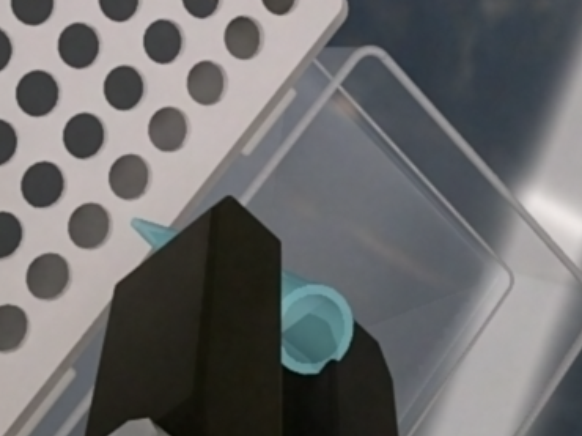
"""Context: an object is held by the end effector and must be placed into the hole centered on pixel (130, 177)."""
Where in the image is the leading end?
(135, 222)

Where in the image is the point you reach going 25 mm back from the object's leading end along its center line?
(184, 251)

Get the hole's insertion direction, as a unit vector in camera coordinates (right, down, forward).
[-0.39, 0.03, 0.92]

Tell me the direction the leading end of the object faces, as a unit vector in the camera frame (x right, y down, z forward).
[-0.32, -0.02, 0.95]

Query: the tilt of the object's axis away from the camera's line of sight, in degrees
18

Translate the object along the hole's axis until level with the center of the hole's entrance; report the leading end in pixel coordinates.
(105, 213)

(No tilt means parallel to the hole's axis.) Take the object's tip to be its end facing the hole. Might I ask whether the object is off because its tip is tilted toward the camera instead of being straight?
No

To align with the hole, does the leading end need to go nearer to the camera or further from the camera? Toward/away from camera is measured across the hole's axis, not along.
further

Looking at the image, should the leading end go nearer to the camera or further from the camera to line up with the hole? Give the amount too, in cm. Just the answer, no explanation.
0.26 cm further

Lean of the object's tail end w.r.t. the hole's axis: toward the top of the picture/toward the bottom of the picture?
down

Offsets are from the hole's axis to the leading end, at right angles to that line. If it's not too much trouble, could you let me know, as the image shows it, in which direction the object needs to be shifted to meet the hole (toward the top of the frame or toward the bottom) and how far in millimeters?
Toward the top of the frame, 6.8 mm

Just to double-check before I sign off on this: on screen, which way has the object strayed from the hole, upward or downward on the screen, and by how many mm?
Downward, 6.8 mm

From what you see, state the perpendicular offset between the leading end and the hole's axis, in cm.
0.73
